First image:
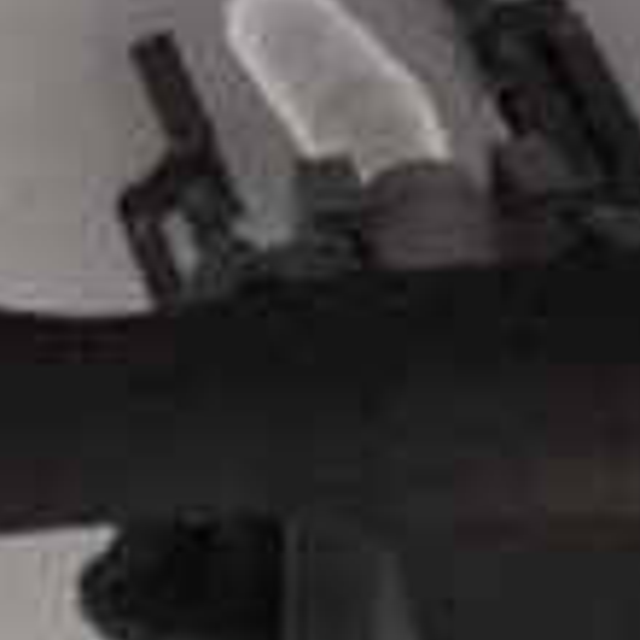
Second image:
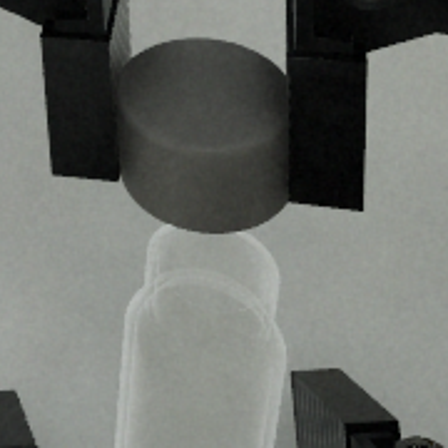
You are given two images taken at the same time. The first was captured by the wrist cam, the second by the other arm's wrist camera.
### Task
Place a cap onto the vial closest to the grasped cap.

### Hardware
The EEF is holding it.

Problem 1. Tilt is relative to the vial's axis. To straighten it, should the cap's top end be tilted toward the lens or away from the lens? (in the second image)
Away from the lens, 3 degrees.
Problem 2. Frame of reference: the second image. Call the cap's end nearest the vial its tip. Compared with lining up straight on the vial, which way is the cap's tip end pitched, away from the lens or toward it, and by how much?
Away from the lens, 3°
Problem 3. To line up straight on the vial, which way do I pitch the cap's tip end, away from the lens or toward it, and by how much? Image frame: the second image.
Toward the lens, 3°
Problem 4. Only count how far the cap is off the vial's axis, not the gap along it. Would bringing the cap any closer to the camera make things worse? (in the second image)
Yes
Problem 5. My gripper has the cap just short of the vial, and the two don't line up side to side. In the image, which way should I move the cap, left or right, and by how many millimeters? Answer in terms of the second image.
Right, 2 mm
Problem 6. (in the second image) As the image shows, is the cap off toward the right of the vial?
No
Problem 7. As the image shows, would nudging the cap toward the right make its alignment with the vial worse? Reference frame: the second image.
No
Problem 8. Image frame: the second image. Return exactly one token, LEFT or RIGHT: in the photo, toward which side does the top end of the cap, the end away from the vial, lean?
LEFT
